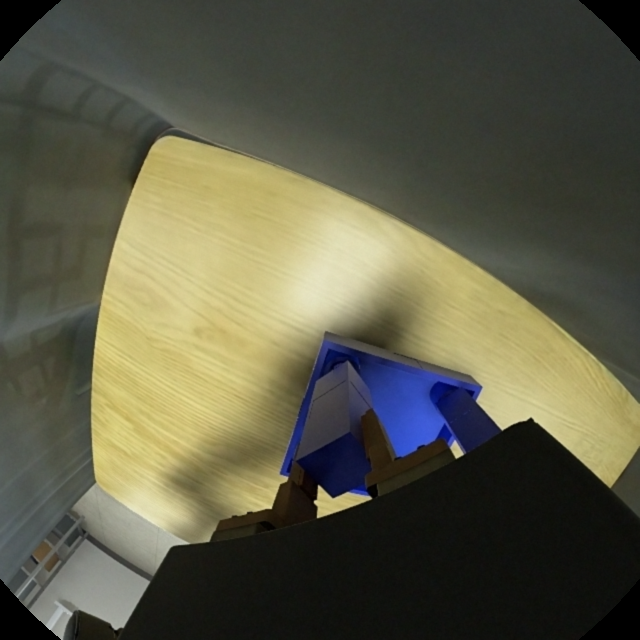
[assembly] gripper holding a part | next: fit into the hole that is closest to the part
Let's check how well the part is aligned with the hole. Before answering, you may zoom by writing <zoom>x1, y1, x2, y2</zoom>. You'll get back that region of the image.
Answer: <zoom>270, 300, 380, 410</zoom>
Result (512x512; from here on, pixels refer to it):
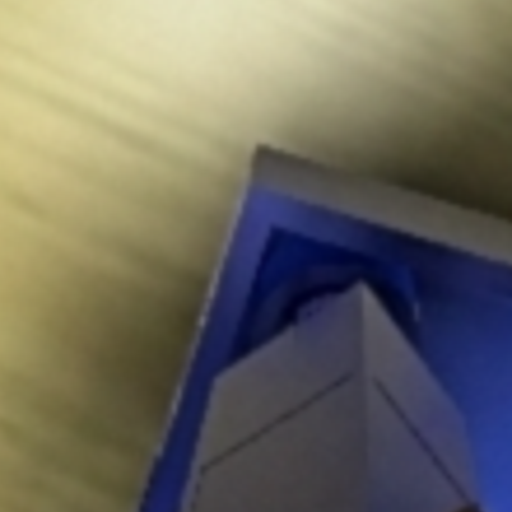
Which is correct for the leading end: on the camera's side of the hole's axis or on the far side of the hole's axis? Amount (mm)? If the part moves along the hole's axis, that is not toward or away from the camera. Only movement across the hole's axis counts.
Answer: 2 mm to the camera's side
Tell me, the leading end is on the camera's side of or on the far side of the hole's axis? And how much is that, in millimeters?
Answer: 2 mm to the camera's side
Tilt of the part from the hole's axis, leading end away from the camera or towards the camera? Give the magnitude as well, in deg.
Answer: 2° away
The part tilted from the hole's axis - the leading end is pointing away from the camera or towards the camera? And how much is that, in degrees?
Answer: 2° away
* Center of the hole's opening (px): [336, 344]
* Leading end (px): [339, 344]
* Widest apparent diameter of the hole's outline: 132 px
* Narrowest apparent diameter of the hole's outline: 121 px
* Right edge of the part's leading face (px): [396, 344]
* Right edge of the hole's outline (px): [402, 342]
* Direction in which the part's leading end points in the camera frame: [0.08, -0.17, 0.98]
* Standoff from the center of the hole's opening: 5 mm
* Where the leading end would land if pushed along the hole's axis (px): [339, 335]
